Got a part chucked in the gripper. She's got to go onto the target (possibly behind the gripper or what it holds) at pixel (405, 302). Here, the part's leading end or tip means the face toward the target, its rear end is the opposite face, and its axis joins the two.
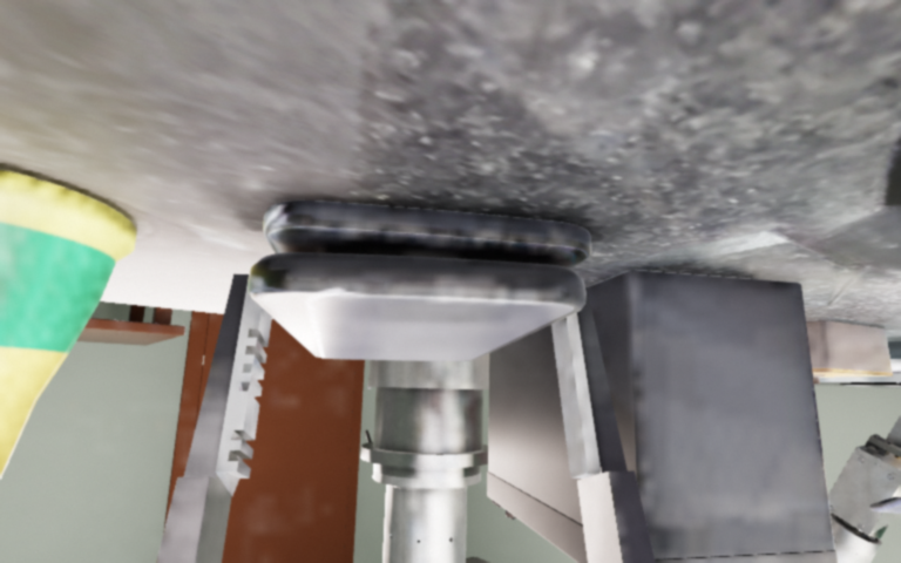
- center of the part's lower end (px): [406, 314]
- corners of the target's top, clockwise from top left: [265, 234], [597, 258], [461, 329], [315, 322]
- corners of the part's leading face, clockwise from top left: [245, 242], [596, 260], [470, 343], [319, 339]
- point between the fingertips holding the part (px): [417, 295]
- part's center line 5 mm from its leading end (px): [405, 329]
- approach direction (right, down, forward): [0.02, -0.98, 0.21]
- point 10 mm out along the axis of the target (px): [404, 330]
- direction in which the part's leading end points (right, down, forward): [0.01, -0.97, 0.24]
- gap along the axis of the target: 5 mm
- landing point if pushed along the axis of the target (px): [406, 298]

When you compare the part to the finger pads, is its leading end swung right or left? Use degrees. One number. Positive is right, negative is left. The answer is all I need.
0

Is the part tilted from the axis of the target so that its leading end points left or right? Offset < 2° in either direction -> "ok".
ok

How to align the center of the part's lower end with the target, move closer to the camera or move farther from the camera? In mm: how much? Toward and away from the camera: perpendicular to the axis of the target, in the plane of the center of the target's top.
Hard to tell from this view: somewhere between 3 mm farther and 14 mm farther. I'd look again from closer, or from another side.

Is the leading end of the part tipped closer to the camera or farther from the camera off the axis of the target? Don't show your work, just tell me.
farther

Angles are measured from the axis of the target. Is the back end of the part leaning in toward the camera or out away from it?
toward

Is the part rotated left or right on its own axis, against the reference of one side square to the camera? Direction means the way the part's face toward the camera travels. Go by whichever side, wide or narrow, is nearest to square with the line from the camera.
right

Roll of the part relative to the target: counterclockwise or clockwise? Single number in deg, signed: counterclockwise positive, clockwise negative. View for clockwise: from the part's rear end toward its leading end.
2

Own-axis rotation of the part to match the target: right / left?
right
